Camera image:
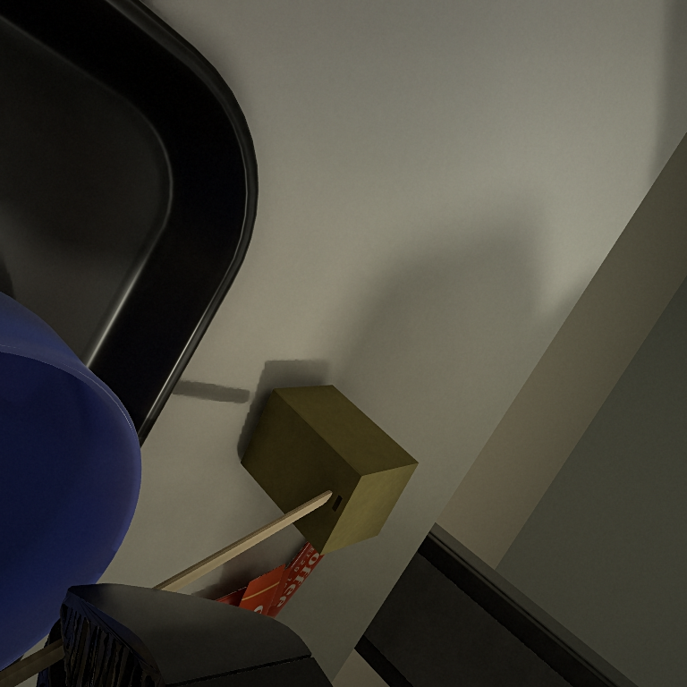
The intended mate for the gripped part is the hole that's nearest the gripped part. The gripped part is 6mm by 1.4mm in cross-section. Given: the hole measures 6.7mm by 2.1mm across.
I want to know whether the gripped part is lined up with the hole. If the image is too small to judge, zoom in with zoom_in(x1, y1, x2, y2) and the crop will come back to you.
zoom_in(250, 440, 370, 560)
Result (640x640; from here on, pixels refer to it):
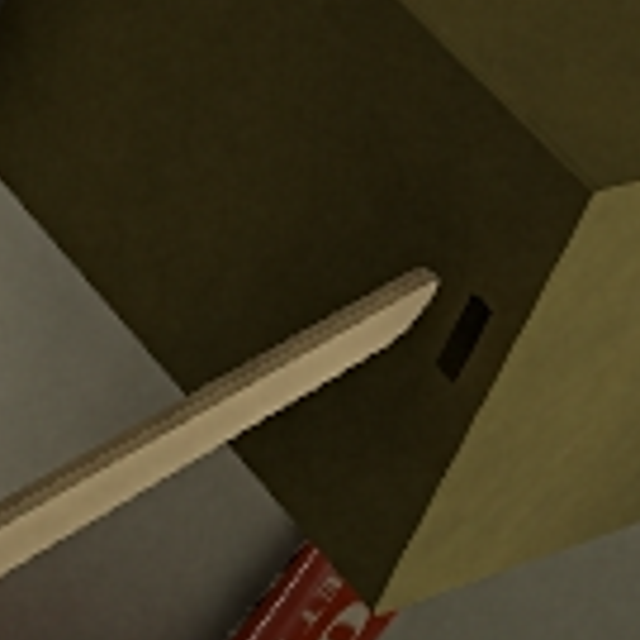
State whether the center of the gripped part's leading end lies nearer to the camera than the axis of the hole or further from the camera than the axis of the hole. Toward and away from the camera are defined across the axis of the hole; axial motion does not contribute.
Further
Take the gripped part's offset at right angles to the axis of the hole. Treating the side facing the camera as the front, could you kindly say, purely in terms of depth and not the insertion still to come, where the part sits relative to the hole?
Behind it
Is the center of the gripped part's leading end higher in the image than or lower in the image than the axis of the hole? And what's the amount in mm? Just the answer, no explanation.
3.4 mm higher
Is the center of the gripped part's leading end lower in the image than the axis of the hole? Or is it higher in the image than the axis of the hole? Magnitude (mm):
3.4 mm higher
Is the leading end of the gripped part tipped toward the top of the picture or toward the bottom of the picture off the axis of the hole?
Up
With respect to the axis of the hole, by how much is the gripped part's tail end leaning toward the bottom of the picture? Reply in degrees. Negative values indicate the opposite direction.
7
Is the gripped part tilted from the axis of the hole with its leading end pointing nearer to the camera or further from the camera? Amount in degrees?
16 degrees further
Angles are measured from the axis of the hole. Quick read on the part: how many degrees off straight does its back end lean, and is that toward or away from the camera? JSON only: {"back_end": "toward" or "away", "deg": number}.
{"back_end": "toward", "deg": 16}
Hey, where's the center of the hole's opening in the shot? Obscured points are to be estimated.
(463, 338)
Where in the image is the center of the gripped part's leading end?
(420, 296)
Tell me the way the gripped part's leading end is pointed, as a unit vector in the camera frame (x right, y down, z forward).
[0.40, -0.02, 0.92]
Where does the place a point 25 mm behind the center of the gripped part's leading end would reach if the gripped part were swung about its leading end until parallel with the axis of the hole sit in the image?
(152, 364)
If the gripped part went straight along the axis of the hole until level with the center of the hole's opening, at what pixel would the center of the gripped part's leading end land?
(441, 290)
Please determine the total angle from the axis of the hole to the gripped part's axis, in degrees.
17
